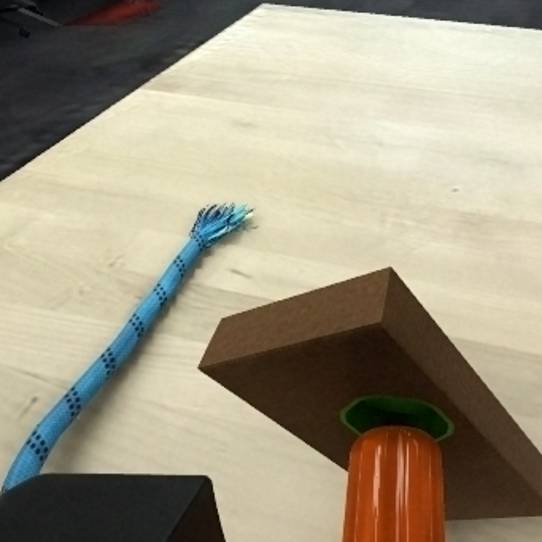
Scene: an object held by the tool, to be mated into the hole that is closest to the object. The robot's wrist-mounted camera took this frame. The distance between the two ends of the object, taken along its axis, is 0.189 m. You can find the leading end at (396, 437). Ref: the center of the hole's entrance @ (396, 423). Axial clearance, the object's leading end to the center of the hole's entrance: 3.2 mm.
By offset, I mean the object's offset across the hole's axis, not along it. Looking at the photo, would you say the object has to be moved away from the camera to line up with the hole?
No
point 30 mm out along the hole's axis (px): (383, 527)
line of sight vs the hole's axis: 66°
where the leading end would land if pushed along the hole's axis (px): (397, 427)
